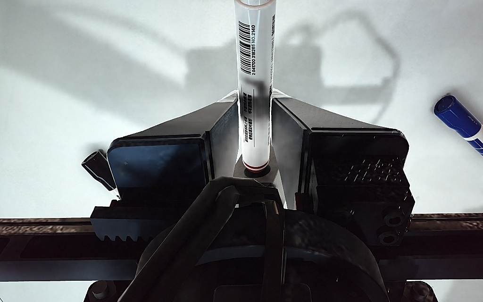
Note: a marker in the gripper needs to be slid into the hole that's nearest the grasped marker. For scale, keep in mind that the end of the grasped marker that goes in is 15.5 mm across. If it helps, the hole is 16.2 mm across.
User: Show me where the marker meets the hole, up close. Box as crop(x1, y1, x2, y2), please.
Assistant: crop(190, 90, 310, 210)
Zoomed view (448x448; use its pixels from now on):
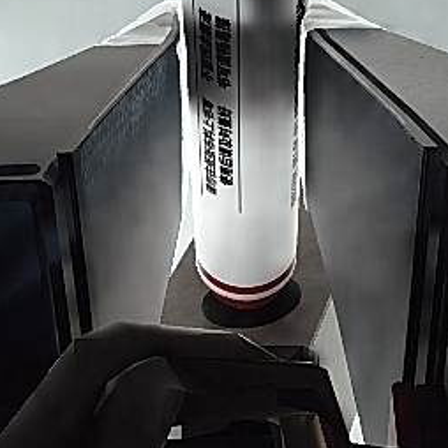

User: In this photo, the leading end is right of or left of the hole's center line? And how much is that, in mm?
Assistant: 0.2 mm left

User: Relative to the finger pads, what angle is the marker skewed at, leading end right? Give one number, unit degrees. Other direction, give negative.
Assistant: 0

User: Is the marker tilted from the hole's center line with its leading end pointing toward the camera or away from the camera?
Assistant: Away

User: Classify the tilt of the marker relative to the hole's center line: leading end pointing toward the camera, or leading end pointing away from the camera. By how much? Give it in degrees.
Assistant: 28° away

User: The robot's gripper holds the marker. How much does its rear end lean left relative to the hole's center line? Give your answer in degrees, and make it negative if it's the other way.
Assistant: -5

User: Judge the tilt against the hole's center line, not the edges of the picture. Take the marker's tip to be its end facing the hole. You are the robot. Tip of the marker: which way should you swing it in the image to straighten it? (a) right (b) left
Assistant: a
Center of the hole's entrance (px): [251, 299]
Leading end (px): [245, 278]
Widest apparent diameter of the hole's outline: 101 px
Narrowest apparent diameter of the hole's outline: 54 px
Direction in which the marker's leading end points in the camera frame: [0.03, 0.54, 0.84]
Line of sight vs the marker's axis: 30°
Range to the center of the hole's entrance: 22.2 cm
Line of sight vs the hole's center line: 58°
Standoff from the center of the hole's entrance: 4.1 mm
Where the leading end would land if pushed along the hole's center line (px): [249, 299]
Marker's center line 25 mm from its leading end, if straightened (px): [218, 138]
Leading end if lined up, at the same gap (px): [247, 277]
